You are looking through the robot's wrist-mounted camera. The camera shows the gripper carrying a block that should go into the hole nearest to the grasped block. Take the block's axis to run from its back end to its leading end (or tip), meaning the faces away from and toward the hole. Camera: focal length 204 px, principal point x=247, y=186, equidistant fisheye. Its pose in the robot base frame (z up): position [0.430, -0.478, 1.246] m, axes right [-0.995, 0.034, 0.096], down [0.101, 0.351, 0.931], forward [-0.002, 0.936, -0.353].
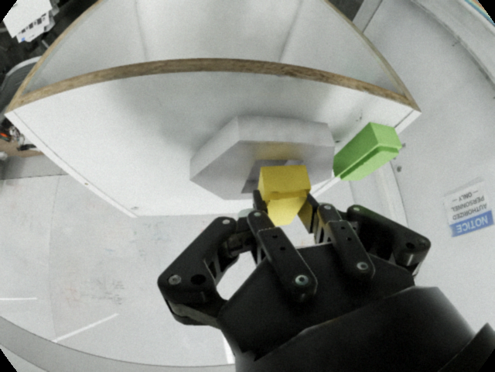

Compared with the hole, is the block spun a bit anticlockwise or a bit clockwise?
anticlockwise
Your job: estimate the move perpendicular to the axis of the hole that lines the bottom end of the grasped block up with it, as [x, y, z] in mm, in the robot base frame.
[6.4, 1.0, 0.0]
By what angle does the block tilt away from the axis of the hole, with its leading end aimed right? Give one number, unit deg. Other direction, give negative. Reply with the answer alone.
-1
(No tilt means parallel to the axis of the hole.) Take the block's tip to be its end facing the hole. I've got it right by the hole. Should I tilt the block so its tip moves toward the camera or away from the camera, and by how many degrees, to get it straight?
Tip toward the camera, 8°
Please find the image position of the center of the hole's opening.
x=267, y=179
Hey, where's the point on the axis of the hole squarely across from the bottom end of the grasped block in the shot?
x=269, y=188
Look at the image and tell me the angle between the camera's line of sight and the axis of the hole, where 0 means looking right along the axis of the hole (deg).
68°
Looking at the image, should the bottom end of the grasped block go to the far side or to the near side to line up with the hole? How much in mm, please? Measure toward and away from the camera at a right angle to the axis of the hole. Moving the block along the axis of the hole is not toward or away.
Unclear from this view: somewhere between 6 mm to the near side and 4 mm to the far side. A closer look or another angle would help.
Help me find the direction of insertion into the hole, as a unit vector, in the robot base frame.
[0.00, 0.00, -1.00]
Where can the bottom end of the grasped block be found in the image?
x=276, y=187
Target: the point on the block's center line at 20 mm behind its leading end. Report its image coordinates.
x=280, y=210
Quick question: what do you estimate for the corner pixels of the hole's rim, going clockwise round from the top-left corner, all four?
x=255, y=159, x=304, y=160, x=275, y=192, x=240, y=193
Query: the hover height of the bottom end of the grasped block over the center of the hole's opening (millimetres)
8 mm
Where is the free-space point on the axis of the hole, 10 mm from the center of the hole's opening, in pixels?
x=269, y=190
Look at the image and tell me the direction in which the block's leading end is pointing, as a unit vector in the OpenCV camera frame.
[-0.09, -0.88, 0.48]
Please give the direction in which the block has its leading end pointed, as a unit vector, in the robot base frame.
[0.00, 0.14, -0.99]
